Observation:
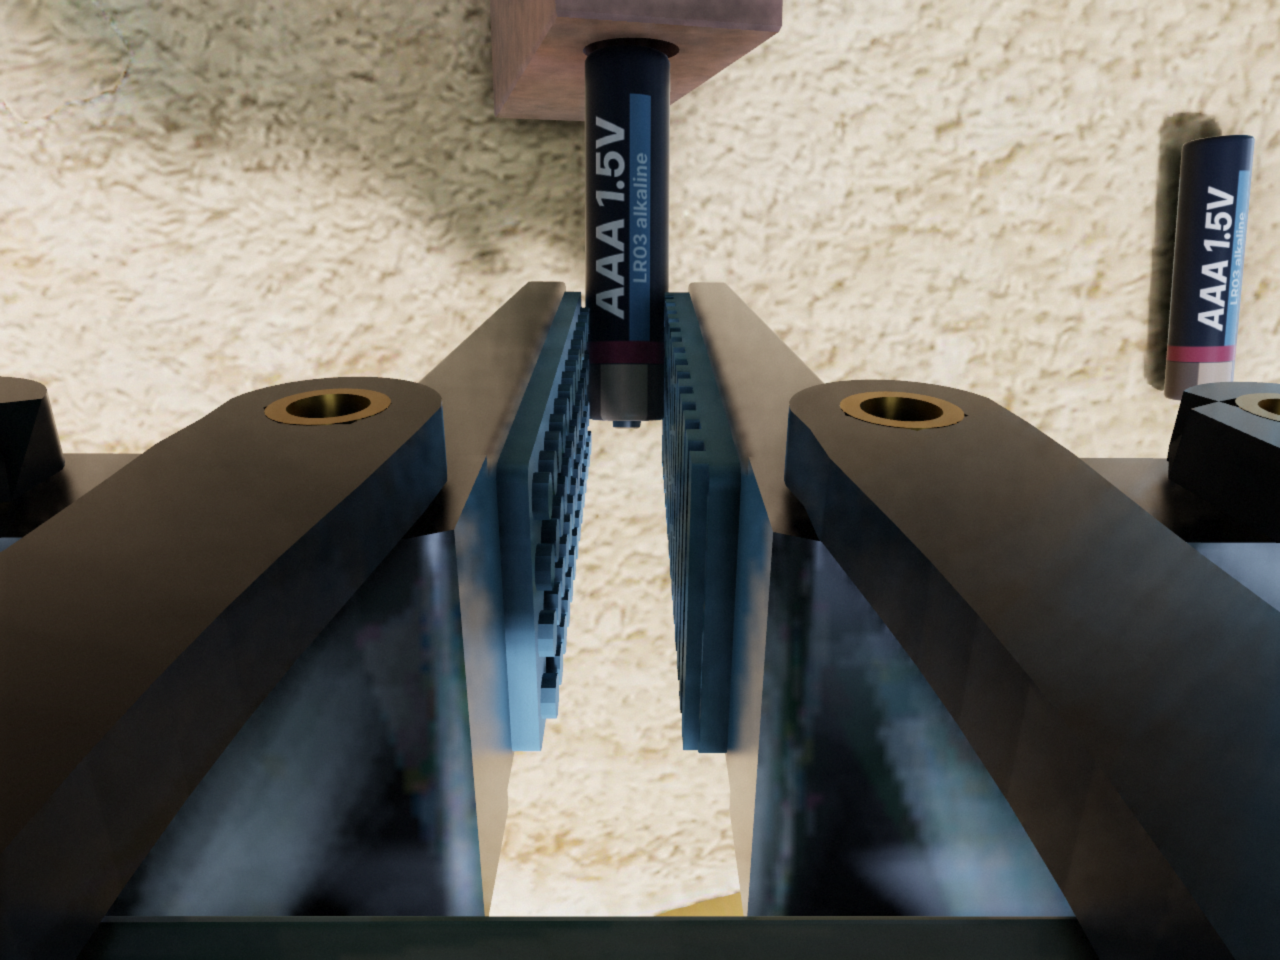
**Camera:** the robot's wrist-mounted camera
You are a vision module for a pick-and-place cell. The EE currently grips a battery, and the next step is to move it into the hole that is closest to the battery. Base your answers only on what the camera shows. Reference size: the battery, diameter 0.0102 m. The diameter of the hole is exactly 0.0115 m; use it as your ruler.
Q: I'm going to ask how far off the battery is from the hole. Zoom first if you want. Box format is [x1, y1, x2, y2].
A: [510, 0, 880, 370]
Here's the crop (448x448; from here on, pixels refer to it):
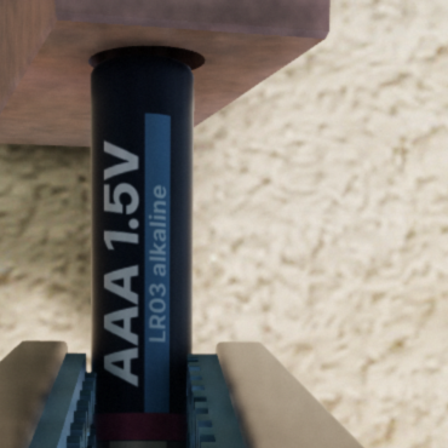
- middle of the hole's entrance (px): [146, 61]
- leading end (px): [142, 69]
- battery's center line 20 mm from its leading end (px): [141, 275]
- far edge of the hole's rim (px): [146, 76]
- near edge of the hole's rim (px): [146, 45]
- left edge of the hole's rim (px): [88, 62]
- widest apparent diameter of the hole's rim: 116 px
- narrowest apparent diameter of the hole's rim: 31 px
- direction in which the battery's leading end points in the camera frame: [0.00, -1.00, -0.10]
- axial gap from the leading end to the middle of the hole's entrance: 0.0008 m
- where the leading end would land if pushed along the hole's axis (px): [142, 61]
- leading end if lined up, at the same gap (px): [146, 69]

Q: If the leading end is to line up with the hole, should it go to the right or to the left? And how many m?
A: 0.0005 m right

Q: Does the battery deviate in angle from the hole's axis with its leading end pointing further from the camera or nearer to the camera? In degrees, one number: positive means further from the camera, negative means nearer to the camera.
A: 6

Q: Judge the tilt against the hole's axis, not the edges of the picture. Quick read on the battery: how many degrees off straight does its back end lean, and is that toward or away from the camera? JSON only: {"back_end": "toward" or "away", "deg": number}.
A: {"back_end": "toward", "deg": 6}

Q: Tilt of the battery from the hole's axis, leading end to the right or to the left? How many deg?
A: 1° right

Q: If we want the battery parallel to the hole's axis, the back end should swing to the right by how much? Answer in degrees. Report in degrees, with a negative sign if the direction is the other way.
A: 1
